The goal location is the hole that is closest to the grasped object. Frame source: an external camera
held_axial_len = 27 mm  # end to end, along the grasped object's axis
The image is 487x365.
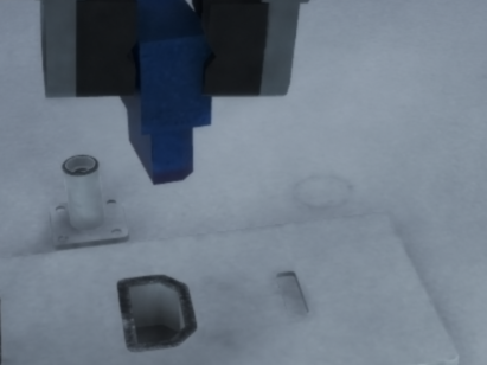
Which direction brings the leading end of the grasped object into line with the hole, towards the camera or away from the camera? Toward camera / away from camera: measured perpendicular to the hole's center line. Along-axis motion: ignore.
towards
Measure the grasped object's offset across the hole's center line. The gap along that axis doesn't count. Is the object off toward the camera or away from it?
away
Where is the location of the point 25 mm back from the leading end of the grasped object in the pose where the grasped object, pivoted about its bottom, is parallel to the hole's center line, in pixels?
(152, 31)
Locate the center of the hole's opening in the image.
(157, 310)
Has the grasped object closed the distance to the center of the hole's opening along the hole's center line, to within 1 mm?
no
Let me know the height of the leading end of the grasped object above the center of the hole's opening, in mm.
33.6 mm
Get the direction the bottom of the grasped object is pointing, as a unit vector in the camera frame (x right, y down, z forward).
[0.01, 0.80, 0.60]
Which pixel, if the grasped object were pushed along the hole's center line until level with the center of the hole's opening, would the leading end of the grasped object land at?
(173, 301)
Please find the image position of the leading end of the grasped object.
(162, 159)
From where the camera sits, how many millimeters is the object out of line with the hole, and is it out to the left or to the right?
3.4 mm, to the right
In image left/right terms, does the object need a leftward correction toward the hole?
Yes
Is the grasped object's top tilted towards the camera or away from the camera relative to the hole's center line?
away
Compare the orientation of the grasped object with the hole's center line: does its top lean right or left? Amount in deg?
right, 2°
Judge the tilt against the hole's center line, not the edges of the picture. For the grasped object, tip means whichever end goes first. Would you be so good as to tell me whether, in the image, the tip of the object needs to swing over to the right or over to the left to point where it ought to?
It needs to swing 2° over to the right.
